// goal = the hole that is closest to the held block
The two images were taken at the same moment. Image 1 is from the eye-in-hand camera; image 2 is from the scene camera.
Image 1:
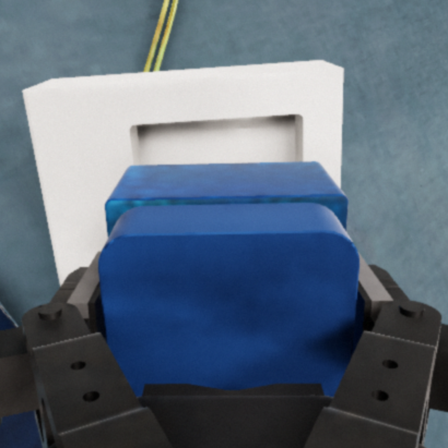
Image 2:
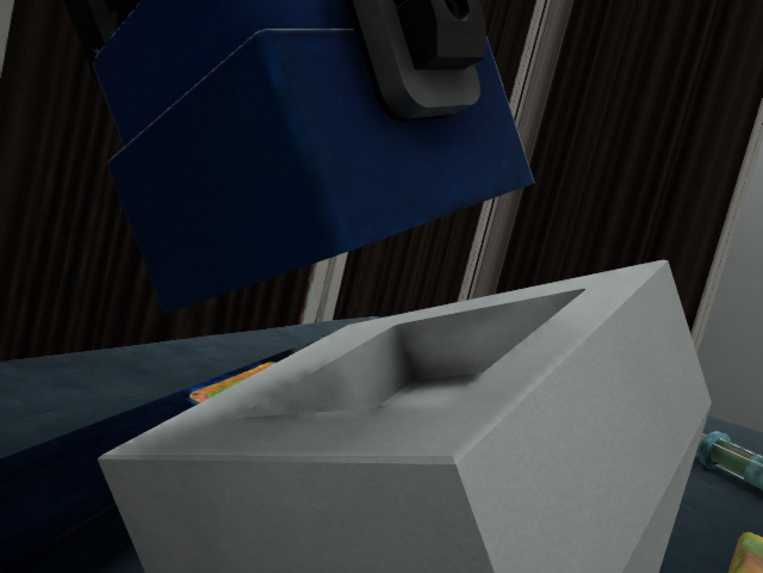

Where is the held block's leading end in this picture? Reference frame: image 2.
[349, 248]

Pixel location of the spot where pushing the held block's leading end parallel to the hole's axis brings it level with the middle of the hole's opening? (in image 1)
[222, 222]

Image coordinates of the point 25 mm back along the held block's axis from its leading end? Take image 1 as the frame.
[226, 288]

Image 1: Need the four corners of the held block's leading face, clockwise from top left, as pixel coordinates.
[125, 165], [322, 161], [313, 331], [139, 333]

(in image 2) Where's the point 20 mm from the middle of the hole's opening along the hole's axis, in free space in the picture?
[384, 272]

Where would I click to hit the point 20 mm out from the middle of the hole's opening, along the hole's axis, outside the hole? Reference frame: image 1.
[222, 220]

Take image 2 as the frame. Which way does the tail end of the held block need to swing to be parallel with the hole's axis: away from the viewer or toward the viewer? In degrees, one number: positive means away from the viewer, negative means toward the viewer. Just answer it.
-1

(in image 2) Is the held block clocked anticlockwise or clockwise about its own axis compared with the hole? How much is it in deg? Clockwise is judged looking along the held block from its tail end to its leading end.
2° clockwise

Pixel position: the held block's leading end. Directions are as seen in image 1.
[224, 253]

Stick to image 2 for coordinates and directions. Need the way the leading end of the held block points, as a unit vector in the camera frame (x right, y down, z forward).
[0.33, 0.94, 0.08]

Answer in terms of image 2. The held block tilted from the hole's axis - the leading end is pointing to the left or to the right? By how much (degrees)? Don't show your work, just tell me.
0°

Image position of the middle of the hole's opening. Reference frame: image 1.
[220, 201]

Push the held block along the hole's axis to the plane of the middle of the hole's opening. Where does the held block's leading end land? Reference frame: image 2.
[391, 366]

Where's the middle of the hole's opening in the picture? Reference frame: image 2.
[412, 352]

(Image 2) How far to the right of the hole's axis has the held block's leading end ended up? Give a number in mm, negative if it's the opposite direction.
-6

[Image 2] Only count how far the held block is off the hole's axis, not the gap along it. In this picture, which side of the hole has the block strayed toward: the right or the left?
It has strayed toward the left.

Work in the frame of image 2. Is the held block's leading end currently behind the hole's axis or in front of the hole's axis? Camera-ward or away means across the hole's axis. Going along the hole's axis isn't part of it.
In front

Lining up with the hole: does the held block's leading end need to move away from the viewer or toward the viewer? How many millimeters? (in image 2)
6 mm away
